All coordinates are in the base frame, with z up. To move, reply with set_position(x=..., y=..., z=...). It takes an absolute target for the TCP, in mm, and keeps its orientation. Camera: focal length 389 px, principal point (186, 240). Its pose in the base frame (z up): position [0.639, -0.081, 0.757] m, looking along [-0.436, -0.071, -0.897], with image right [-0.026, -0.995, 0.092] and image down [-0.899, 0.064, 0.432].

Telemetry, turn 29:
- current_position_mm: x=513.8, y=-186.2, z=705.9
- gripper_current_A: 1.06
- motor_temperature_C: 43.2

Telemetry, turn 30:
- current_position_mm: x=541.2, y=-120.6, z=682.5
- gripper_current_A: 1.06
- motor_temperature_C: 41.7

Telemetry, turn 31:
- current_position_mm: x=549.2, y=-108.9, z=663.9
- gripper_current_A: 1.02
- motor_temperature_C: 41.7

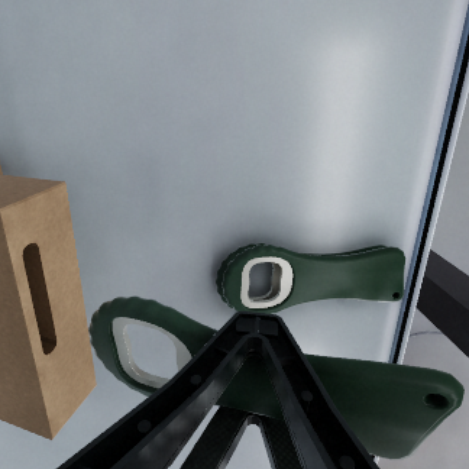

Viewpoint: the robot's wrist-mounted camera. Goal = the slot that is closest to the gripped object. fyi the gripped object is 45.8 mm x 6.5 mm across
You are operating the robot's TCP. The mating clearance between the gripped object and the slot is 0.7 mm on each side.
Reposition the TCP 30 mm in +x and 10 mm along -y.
set_position(x=579.2, y=-118.9, z=663.9)
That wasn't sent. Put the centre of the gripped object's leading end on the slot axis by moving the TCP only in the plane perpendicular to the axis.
set_position(x=558.5, y=-109.6, z=662.5)
